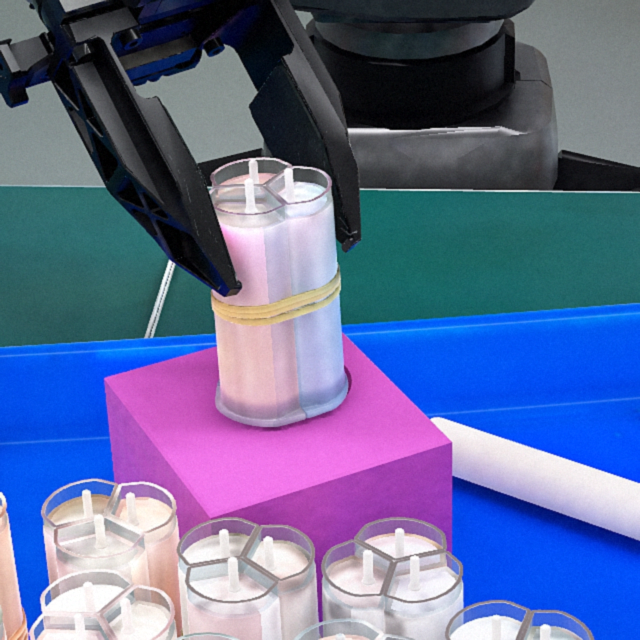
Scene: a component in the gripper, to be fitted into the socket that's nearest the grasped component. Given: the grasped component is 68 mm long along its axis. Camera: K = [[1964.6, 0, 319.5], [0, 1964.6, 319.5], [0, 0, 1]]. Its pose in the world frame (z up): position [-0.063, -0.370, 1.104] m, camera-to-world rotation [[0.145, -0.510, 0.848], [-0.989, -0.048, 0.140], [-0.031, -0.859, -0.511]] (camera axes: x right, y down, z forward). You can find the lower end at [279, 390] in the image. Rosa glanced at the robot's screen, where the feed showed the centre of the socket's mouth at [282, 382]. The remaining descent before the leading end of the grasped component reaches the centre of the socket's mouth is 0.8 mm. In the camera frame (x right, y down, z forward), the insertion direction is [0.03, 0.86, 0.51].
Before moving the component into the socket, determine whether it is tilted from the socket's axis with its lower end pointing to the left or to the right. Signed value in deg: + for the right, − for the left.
1.2
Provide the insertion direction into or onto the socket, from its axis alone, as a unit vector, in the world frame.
[0.00, 0.00, -1.00]
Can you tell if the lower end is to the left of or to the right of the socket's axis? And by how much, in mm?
0.9 mm left
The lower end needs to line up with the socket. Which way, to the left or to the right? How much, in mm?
0.9 mm right
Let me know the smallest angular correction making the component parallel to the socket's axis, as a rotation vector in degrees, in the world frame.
[1, -1, 0]
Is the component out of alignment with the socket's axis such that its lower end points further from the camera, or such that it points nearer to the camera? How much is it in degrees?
0.8° nearer
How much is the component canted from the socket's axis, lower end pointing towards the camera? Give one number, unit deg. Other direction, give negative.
0.8
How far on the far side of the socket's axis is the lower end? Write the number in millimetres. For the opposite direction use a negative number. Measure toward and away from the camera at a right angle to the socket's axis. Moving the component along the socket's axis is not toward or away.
-5.0
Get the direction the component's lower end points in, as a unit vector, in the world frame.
[-0.01, -0.02, -1.00]
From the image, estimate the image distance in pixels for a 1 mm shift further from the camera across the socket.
1.9
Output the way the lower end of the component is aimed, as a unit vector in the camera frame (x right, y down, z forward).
[0.05, 0.86, 0.50]
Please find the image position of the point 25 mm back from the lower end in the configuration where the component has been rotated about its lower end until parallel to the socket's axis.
[275, 313]
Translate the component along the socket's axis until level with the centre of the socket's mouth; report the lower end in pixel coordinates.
[279, 392]
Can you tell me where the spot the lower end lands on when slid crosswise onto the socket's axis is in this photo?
[282, 380]
